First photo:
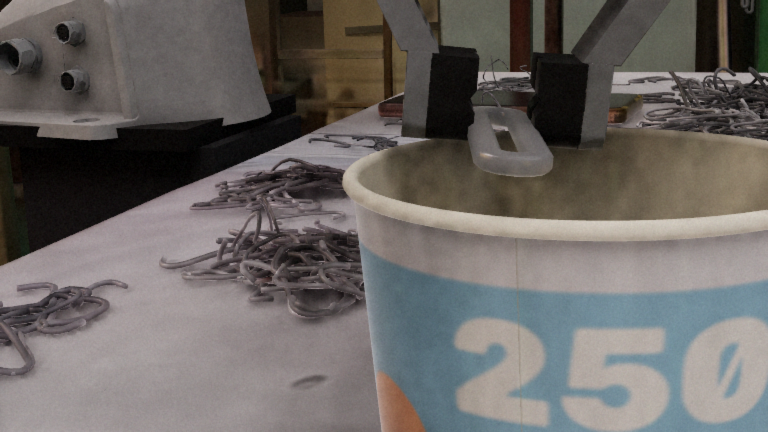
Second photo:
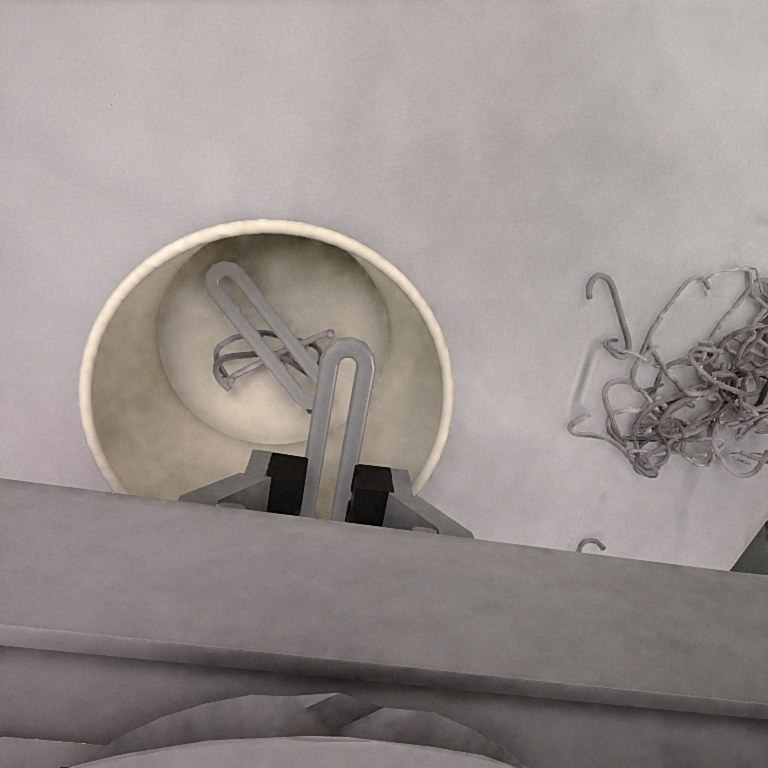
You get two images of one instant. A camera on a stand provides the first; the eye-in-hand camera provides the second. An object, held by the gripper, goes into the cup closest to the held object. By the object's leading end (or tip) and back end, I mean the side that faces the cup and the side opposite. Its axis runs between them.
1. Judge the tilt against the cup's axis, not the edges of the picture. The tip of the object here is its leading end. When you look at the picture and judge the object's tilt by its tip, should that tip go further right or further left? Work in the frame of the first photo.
The tip should go further right.

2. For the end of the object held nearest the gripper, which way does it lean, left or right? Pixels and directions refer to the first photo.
right

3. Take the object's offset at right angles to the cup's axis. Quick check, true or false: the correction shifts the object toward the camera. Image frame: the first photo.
True

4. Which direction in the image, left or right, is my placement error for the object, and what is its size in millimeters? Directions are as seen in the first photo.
Left, 17 mm

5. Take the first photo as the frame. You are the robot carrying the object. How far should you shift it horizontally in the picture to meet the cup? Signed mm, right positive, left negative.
+17 mm
